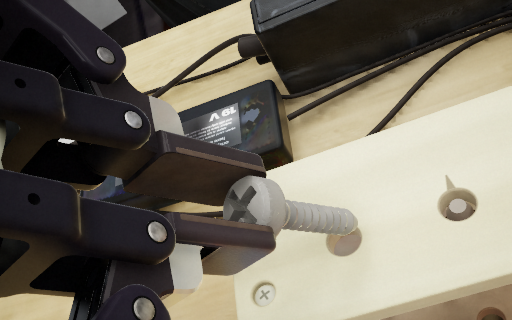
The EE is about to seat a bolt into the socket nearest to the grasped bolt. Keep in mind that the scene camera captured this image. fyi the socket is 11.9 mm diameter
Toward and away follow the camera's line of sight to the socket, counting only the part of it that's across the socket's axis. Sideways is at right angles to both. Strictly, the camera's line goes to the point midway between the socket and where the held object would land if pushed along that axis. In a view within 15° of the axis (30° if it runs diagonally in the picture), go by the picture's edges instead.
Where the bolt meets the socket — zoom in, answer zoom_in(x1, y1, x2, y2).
zoom_in(270, 120, 420, 270)
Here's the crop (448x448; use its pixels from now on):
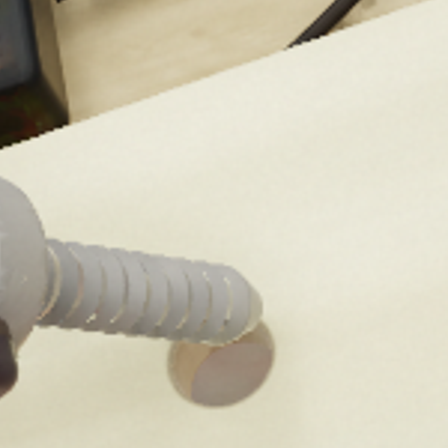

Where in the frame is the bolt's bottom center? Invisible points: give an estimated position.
[243, 307]

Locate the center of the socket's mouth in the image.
[220, 356]

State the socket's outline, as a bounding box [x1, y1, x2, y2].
[170, 310, 271, 404]

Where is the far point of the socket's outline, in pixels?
[197, 318]

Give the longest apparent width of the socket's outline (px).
104 px

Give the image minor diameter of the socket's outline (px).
90 px

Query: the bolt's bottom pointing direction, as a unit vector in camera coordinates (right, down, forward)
[0.73, 0.15, 0.67]

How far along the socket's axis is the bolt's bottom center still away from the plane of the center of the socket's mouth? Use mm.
9.0 mm

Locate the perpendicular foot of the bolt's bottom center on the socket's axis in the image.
[197, 321]

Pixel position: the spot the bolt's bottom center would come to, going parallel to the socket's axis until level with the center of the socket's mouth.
[264, 343]

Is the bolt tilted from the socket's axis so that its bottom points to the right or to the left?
right

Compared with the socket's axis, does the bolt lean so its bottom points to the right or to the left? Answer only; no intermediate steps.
right

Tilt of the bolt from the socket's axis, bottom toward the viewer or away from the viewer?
away

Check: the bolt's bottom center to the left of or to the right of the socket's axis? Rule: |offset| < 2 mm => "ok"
right

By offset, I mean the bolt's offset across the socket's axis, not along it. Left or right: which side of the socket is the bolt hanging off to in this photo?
right
